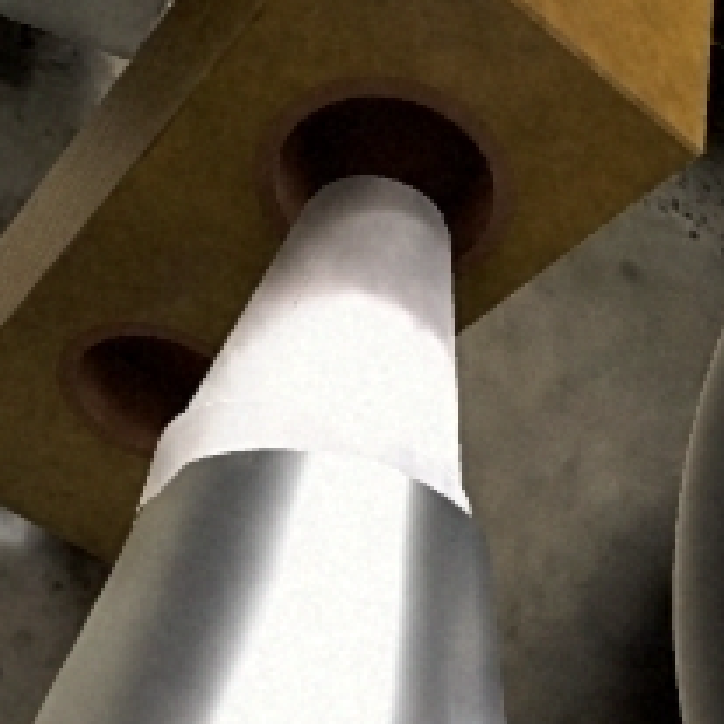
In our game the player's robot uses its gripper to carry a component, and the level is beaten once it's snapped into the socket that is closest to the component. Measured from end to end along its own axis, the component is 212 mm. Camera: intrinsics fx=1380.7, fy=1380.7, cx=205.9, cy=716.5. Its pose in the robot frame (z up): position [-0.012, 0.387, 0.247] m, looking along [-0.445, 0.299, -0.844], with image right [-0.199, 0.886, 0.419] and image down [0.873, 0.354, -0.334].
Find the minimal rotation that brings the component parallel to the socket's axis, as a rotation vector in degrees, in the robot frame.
[0, -6, -2]

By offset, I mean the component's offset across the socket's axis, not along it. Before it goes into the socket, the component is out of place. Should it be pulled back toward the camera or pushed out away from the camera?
Pushed out

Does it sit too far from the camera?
No.

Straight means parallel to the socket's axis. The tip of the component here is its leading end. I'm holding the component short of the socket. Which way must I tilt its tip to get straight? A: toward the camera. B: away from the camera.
B

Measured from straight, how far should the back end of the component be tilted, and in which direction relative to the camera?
7°, toward the camera

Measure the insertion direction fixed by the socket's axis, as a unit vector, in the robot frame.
[-1.00, 0.00, 0.00]

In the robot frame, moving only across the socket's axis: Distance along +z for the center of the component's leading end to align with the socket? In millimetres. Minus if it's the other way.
-2

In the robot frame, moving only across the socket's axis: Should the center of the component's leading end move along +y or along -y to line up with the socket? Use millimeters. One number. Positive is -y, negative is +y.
-1
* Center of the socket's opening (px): [383, 192]
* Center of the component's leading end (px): [378, 216]
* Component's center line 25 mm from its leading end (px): [339, 389]
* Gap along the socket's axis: 6 mm
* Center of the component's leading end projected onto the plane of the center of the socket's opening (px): [385, 180]
